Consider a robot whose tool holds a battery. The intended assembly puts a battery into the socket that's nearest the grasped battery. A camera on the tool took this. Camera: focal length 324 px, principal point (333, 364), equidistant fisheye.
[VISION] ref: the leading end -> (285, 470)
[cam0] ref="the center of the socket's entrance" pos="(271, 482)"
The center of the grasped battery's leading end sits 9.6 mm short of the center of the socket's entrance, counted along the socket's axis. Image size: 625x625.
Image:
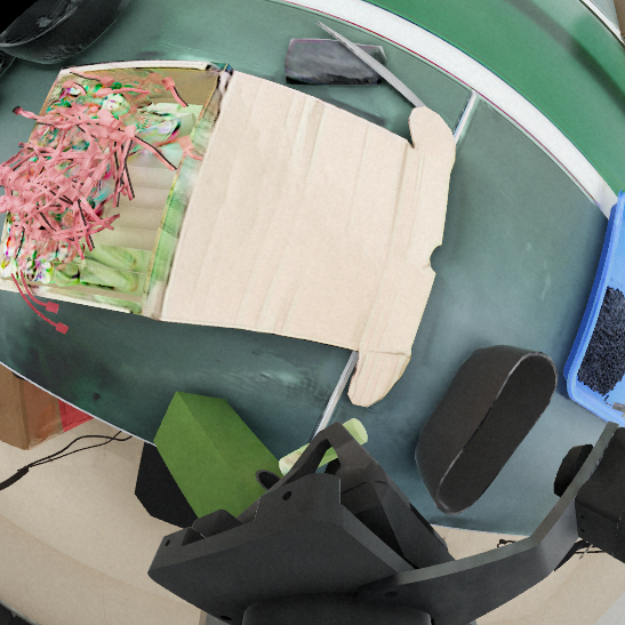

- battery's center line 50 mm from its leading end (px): (361, 428)
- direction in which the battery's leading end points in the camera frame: [-0.82, 0.53, 0.22]
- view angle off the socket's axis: 60 degrees
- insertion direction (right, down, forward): [-0.55, 0.83, 0.12]
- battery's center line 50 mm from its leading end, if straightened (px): (334, 398)
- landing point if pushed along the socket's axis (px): (277, 482)
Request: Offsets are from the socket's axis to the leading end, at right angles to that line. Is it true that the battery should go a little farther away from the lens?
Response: No
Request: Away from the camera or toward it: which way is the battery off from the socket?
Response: away
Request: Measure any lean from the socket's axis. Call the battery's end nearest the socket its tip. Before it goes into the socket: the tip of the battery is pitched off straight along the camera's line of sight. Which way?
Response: Away from the lens
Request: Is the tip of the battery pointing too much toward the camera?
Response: No
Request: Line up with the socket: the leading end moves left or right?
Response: left
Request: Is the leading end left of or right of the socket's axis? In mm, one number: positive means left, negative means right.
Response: -2.6
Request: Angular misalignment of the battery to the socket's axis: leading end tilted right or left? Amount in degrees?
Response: left, 24 degrees
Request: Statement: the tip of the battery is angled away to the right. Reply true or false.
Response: false
